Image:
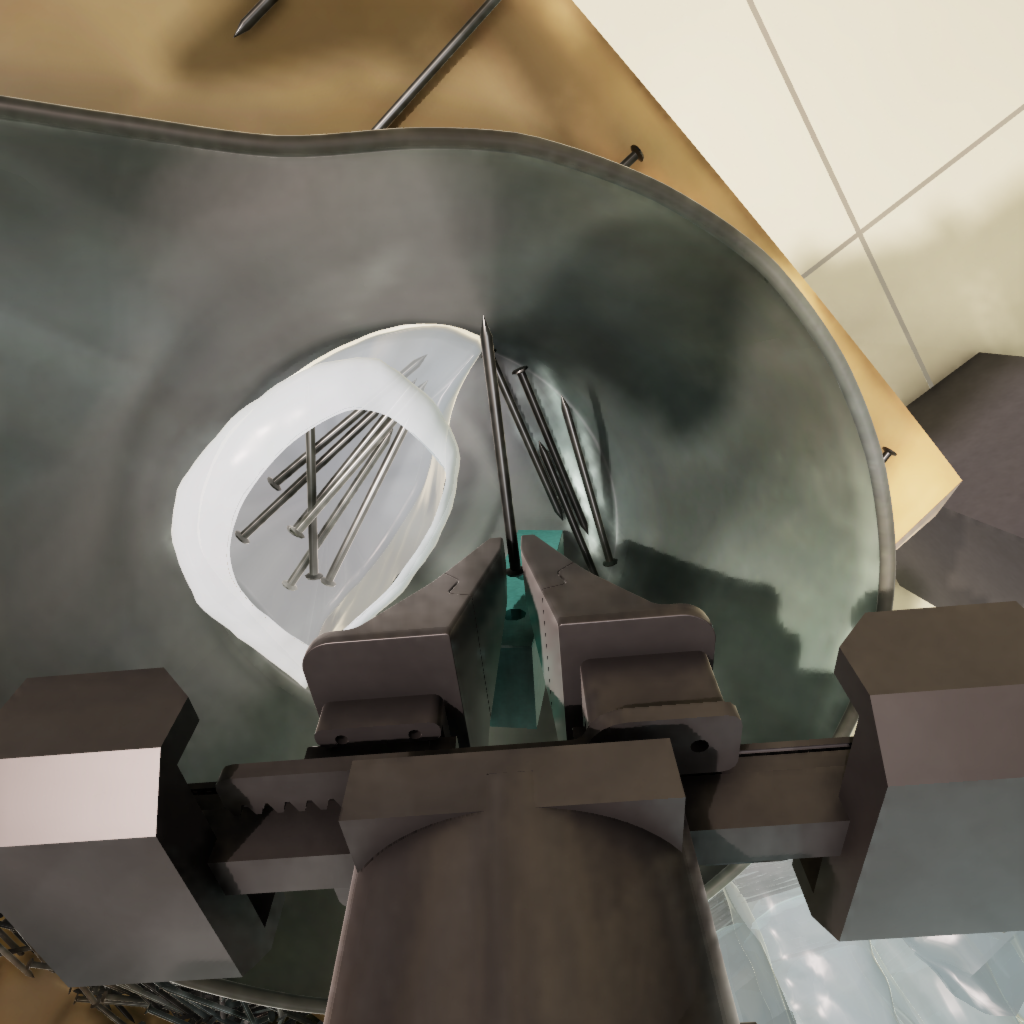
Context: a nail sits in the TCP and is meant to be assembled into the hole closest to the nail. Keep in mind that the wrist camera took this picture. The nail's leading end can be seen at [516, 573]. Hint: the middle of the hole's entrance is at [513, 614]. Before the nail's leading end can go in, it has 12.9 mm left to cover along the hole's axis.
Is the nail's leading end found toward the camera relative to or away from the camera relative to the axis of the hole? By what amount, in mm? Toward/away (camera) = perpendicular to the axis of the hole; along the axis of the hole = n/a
Away, 1.5 mm

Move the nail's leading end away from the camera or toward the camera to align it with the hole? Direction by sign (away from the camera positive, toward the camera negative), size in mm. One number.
-1.5

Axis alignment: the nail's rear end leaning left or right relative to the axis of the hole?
Left

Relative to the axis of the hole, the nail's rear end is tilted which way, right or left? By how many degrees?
Left, 3°

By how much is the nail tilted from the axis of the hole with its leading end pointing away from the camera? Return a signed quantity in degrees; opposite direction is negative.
0

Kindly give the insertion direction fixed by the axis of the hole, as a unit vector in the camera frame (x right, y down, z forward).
[0.06, 0.95, 0.32]

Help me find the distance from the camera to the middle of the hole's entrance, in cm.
20.3 cm

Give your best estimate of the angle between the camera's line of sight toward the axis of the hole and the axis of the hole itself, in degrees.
62°

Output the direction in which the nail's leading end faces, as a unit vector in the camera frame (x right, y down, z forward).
[0.12, 0.94, 0.33]

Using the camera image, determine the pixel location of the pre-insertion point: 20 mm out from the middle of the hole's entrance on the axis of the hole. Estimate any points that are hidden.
[509, 553]

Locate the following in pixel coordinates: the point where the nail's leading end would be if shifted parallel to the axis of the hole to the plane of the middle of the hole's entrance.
[518, 611]

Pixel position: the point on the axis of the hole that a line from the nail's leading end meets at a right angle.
[511, 575]
